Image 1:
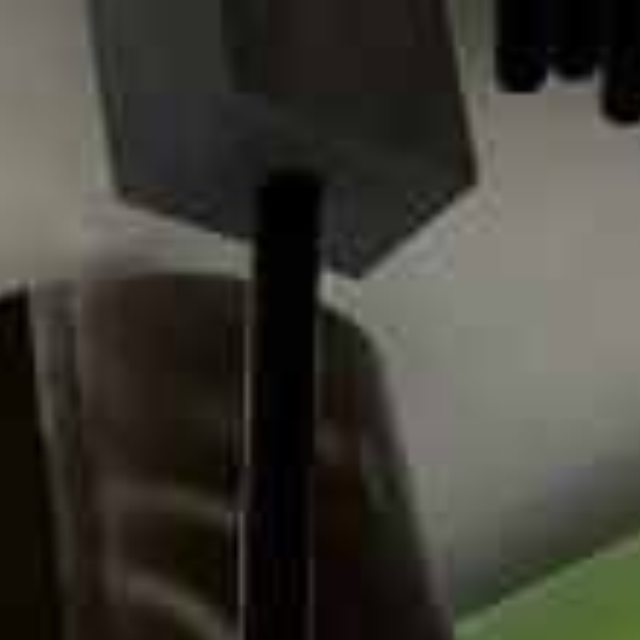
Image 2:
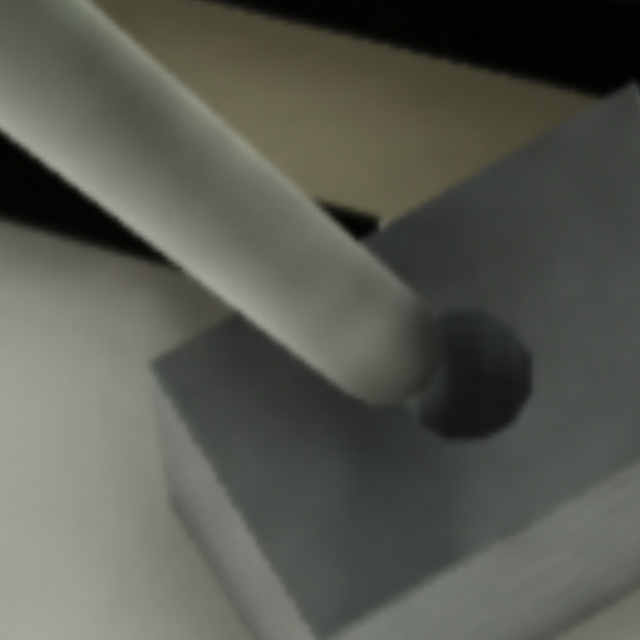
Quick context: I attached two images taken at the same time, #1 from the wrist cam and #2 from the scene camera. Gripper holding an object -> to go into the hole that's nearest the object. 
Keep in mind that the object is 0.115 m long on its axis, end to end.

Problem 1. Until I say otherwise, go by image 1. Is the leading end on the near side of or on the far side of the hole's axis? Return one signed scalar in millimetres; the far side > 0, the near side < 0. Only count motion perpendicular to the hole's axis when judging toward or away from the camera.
-2.9

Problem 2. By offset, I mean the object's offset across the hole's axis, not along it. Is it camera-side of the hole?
Yes.

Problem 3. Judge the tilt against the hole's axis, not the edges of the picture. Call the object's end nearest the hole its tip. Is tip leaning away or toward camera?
away

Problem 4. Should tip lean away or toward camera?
toward

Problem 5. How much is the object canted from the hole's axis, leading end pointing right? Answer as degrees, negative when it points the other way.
9.3

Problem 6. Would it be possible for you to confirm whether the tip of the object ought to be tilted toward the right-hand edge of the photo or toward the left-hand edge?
It ought to be tilted toward the left-hand edge.

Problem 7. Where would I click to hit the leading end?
(286, 197)

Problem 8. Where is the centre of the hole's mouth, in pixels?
(289, 192)

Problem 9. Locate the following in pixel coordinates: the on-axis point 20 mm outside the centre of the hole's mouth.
(338, 473)

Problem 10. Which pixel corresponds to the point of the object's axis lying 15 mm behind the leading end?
(281, 406)

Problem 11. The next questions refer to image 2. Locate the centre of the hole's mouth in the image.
(465, 375)

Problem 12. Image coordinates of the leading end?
(385, 347)

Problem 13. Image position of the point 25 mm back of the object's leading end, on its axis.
(287, 266)

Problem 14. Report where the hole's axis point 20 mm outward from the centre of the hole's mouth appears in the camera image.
(464, 233)

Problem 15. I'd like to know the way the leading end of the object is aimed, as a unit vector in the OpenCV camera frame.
[0.18, 0.12, 0.98]

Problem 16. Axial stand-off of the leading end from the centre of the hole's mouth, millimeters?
2.3 mm

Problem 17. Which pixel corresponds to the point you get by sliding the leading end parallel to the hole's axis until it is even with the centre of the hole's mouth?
(385, 362)

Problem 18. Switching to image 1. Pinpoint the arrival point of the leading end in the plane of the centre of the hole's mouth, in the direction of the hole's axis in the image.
(281, 165)

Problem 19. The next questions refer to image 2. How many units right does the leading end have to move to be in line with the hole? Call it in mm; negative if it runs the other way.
2.9

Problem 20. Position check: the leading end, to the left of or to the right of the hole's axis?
left
